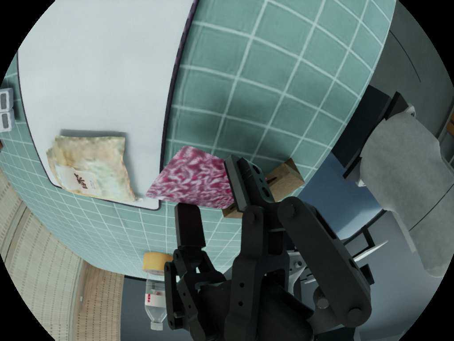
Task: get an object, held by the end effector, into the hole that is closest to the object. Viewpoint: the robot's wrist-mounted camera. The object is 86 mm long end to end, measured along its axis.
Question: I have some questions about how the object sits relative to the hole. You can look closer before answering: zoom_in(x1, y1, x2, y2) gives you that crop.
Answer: zoom_in(110, 110, 280, 280)
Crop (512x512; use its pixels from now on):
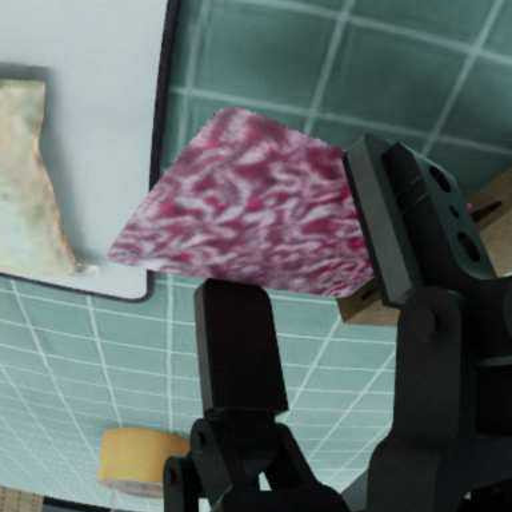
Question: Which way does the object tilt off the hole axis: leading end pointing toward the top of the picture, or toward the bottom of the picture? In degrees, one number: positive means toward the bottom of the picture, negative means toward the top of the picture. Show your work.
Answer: Leading end at [405, 255]
50 mm back along its center line: [283, 226]
If it were straight, that would be at [282, 225]
The difference has a component of 1.2 px toward the bottom of the picture
At about 4.09 px/mm, that's 1.2 / 4.09 = 0.3 mm
Its back end leans asin(0.3 / 50) = 0° that way
Final answer: 0
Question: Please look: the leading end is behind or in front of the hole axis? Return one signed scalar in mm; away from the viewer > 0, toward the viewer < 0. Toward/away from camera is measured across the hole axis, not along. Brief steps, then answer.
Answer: Leading end at [405, 255], hole at [424, 250]
Gap along the axis ≈ 6.2 mm
Pushed straight in, it lands at [417, 258]
Its miss has a component of 4.8 px away from the viewer
Scale that way ≈ 2.48 px/mm
Offset = 4.8 / 2.48 = 1.9 mm
Final answer: 1.9
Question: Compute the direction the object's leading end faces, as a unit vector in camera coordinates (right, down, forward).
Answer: [0.67, 0.24, 0.70]
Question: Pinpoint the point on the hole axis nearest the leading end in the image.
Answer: [412, 247]
